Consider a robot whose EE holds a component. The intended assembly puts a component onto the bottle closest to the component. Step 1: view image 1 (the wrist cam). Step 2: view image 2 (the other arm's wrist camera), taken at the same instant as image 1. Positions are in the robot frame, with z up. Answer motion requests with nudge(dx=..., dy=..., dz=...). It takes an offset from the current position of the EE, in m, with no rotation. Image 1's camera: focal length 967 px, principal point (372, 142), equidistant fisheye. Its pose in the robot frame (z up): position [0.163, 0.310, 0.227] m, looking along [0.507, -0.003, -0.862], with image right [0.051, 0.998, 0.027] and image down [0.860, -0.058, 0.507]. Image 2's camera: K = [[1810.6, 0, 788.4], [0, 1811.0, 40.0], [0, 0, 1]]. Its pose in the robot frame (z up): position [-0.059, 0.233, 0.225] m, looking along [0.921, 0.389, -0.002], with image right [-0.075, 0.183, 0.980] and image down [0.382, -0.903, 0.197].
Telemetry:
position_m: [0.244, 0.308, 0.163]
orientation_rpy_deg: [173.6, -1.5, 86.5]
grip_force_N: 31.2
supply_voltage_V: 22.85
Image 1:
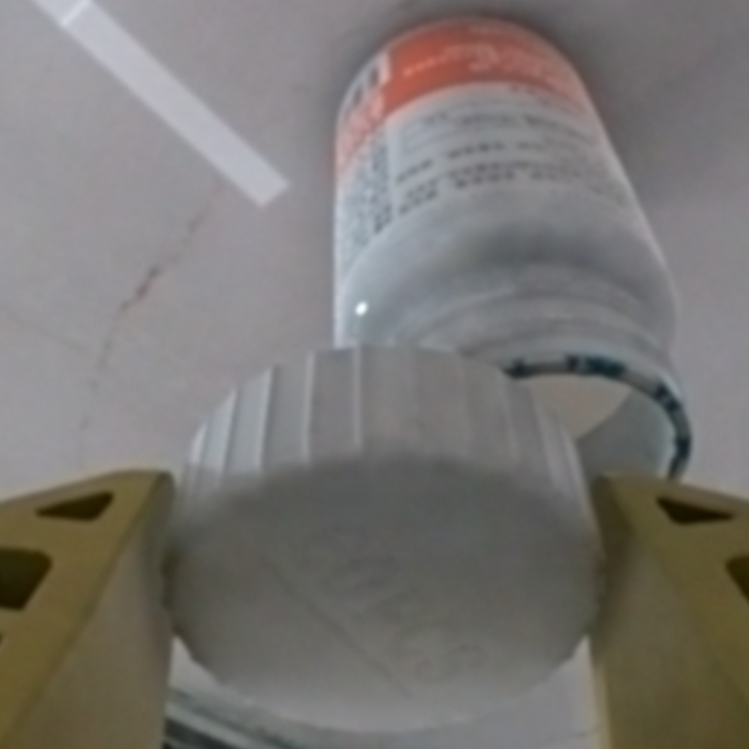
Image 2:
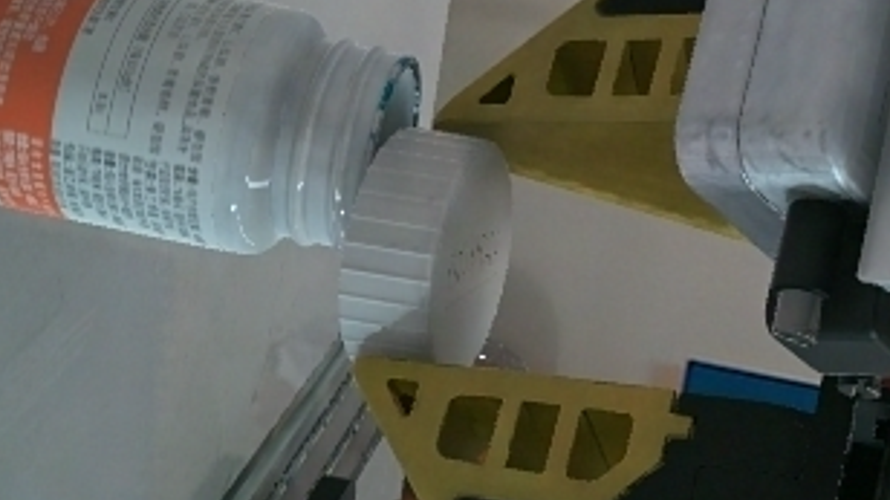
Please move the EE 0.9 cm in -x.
nudge(dx=-0.009, dy=0.000, dz=0.000)
